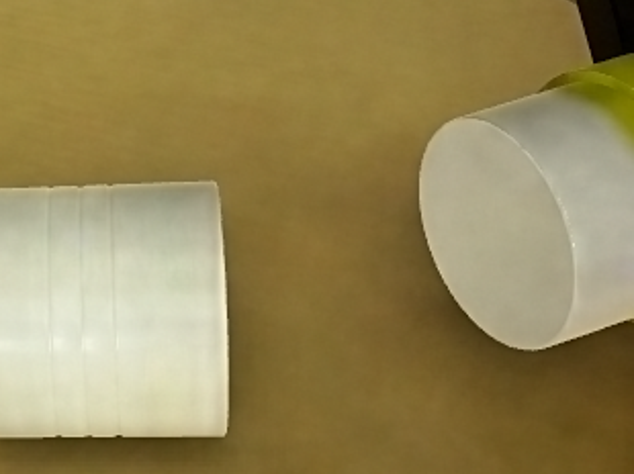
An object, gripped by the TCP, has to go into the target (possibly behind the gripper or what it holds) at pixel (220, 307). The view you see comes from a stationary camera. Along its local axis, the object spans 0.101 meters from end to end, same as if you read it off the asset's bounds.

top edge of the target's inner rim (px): (216, 189)

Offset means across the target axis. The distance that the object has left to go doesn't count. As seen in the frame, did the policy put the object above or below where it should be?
Above

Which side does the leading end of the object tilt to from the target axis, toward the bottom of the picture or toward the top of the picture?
down

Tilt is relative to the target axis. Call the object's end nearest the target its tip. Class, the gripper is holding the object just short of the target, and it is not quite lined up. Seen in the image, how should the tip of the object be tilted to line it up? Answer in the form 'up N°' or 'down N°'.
up 15°
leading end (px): (491, 234)
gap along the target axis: 29.0 mm
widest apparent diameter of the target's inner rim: 236 px
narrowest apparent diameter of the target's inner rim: 11 px

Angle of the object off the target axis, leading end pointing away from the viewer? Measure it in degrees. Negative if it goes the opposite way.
-22

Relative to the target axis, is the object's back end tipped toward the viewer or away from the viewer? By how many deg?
away, 22 degrees

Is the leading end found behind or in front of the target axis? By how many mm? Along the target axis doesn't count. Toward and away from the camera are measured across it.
Unclear from this view: somewhere between 20.0 mm in front and 1.0 mm in front. A closer look or another angle would help.
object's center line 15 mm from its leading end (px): (606, 197)
